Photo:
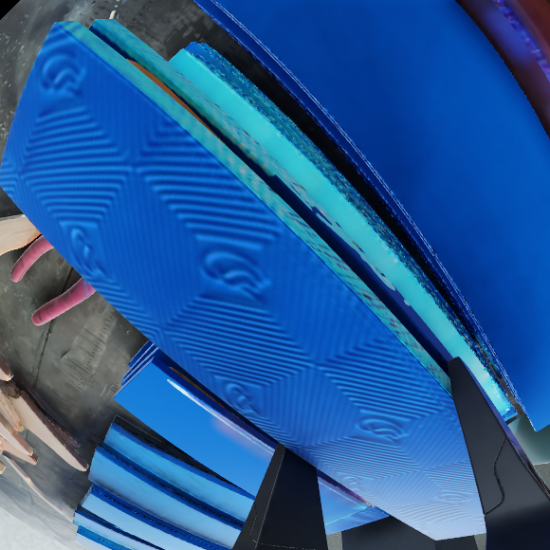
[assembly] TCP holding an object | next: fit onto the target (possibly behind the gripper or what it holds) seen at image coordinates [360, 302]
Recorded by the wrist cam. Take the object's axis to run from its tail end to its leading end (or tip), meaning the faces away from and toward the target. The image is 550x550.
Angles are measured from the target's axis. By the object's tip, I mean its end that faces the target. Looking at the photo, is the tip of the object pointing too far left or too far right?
It's pointing too far right.

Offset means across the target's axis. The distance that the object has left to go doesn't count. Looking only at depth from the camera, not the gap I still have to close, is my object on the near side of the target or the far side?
It's on the far side.

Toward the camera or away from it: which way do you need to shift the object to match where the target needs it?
Toward

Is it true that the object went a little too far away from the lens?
Yes

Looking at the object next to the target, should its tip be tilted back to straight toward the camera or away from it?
Its tip should be tilted back away from the camera.

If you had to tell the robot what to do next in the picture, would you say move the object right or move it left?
I'd say move it right.
